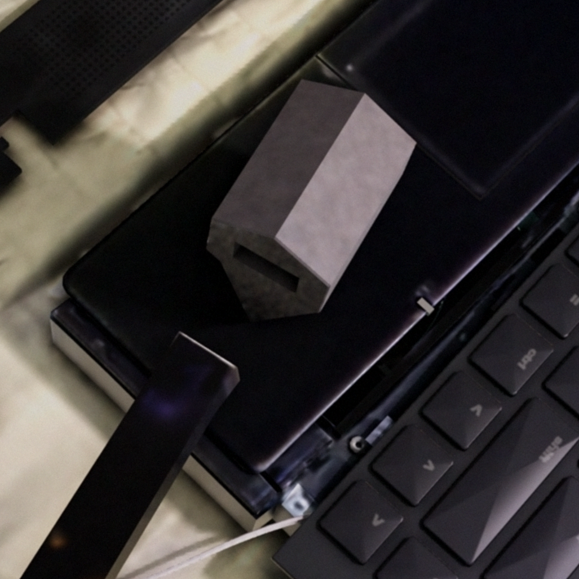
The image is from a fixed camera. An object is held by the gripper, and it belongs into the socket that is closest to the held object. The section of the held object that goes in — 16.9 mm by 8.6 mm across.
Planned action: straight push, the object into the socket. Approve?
Not yet. Turn the object 7 degrees clockwise, as seen from its back end. Then push it straight in.

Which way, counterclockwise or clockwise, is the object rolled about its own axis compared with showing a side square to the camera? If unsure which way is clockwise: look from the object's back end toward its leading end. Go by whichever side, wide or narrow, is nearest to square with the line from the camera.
Counterclockwise
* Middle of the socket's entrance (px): [265, 267]
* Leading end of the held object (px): [210, 354]
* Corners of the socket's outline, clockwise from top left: [234, 241], [300, 278], [295, 293], [231, 256]
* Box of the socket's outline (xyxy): [231, 241, 300, 293]
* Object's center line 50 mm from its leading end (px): [96, 534]
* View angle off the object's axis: 74 degrees
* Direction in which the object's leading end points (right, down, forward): [0.51, -0.79, 0.34]
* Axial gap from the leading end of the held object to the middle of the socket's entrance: 26 mm
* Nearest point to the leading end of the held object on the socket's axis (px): [211, 354]
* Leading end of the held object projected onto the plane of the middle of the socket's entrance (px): [265, 266]
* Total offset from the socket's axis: 0 mm
